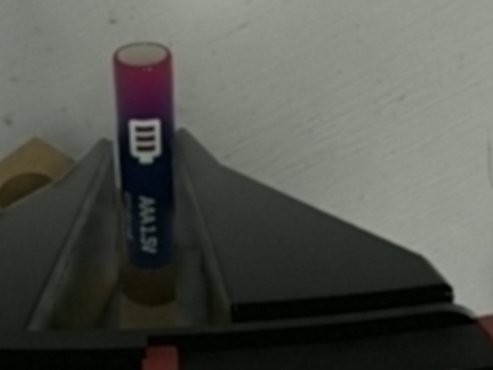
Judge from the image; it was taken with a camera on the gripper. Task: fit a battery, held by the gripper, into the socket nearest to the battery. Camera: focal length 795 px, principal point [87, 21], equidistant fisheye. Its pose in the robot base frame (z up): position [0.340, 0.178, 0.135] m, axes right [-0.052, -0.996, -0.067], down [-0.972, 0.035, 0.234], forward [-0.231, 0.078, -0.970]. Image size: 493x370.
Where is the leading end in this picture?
[151, 258]
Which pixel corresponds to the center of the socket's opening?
[152, 278]
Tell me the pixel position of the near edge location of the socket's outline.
[153, 307]
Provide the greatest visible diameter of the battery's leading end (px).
51
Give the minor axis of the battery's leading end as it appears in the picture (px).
33
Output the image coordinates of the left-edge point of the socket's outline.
[117, 279]
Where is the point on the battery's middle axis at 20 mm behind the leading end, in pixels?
[147, 175]
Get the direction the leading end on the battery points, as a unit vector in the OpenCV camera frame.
[0.08, 0.91, 0.41]
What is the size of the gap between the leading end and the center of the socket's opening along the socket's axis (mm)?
4
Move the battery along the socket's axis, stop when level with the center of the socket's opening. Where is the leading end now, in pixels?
[152, 271]
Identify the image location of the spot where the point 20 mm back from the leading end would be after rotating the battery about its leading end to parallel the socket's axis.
[149, 188]
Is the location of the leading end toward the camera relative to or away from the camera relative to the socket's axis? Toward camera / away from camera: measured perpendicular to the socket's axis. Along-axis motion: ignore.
Away
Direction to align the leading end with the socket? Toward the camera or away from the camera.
Toward
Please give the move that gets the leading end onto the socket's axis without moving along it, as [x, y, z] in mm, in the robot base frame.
[-0.6, -0.1, 1.6]
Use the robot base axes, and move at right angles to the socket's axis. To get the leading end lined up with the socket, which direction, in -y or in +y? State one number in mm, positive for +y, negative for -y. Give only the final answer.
0
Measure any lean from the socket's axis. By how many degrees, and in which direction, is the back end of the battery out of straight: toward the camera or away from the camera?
10°, away from the camera
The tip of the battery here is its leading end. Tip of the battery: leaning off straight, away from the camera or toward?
Toward
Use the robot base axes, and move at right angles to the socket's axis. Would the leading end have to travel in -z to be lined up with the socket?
No
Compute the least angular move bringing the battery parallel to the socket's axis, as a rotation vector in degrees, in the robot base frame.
[0, -10, -1]
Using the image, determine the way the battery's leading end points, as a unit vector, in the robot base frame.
[-0.98, -0.01, -0.19]
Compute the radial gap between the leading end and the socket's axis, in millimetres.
2
